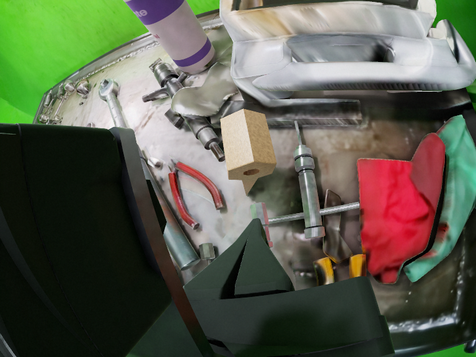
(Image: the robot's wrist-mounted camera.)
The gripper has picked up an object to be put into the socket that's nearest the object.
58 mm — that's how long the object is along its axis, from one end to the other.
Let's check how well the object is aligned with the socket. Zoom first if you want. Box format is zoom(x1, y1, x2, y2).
zoom(200, 140, 300, 240)
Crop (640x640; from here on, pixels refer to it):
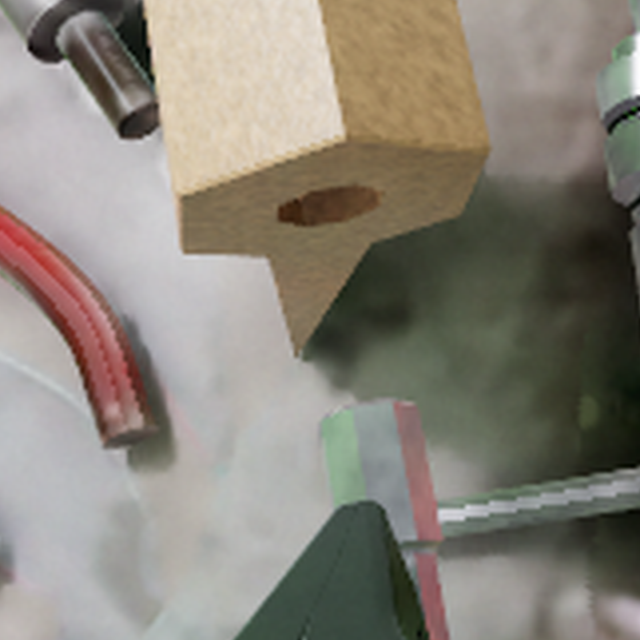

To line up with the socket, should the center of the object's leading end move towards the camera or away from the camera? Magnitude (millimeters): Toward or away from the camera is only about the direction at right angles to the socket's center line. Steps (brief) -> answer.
Leading end at [366, 412], socket at [329, 206]
Gap along the axis ≈ 24.5 mm
Pushed straight in, it lands at [330, 216]
Its miss has a component of 10.3 px away from the camera
Scale that way ≈ 2.69 px/mm
Offset = 10.3 / 2.69 = 3.8 mm
So: 3.8 mm towards

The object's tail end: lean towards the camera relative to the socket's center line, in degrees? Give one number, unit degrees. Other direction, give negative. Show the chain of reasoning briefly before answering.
If it were straight, the object would be seen about 79° from end-on
It's seen about 75° from end-on
Its tail end leans 79 - 75 = 4° towards the camera, so its leading end points away from the camera
So: 4

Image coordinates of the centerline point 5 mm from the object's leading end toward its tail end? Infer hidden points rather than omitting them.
[373, 453]

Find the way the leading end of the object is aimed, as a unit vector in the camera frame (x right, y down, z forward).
[-0.14, -0.91, 0.38]

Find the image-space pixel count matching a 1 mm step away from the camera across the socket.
2.7

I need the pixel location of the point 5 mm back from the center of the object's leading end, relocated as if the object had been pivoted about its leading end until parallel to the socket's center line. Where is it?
[373, 454]

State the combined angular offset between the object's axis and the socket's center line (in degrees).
4
